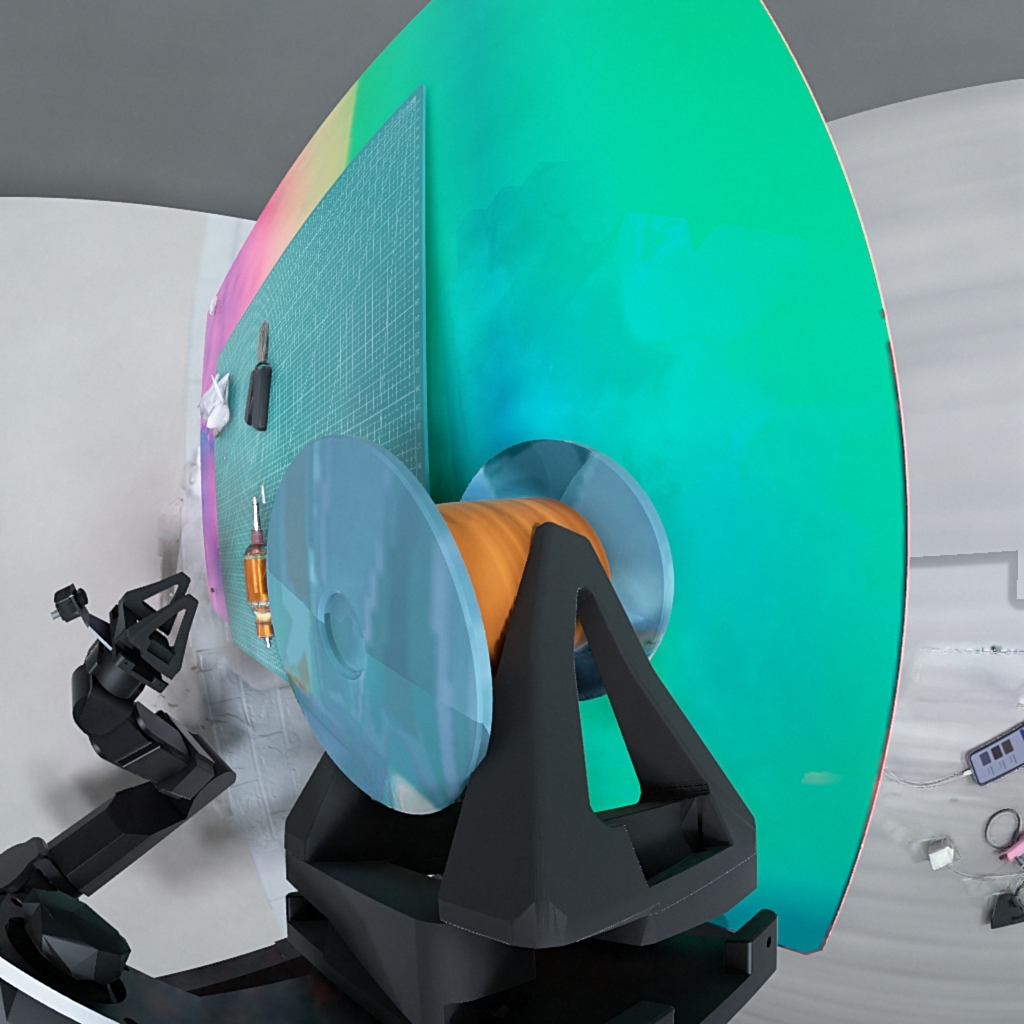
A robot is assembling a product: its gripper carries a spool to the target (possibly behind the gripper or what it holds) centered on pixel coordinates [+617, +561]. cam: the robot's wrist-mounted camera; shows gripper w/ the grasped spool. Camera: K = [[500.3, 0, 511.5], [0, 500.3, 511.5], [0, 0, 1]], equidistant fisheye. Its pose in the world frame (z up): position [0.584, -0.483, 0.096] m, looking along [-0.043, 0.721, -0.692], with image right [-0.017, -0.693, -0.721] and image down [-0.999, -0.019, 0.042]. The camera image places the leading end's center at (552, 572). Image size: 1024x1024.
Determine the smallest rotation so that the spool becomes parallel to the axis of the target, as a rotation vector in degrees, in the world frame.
[-5, 3, 0]
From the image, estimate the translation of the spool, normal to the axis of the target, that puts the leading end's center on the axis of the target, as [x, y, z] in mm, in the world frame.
[-2.6, 7.0, 0.0]
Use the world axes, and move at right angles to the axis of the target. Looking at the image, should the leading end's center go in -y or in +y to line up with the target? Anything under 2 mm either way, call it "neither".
+y
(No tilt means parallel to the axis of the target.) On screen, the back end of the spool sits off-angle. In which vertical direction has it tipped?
Down
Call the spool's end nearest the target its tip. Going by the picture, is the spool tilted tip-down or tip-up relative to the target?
tip-up
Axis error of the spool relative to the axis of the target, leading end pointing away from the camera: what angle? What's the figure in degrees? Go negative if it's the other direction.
4
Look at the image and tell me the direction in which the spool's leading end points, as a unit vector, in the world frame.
[0.04, 0.09, -0.99]
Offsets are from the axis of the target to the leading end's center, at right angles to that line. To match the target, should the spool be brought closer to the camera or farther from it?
Farther
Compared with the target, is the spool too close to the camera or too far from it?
Too close
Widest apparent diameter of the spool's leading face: 259 px
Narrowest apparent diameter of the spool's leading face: 209 px
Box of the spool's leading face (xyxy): [461, 440, 675, 695]
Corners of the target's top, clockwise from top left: (443, 372), (868, 245), (863, 848), (463, 723)
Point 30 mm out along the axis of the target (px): (562, 573)
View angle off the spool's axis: 38 deg
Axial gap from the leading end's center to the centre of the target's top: 43 mm
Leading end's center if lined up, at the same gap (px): (534, 578)
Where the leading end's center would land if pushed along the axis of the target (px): (633, 556)
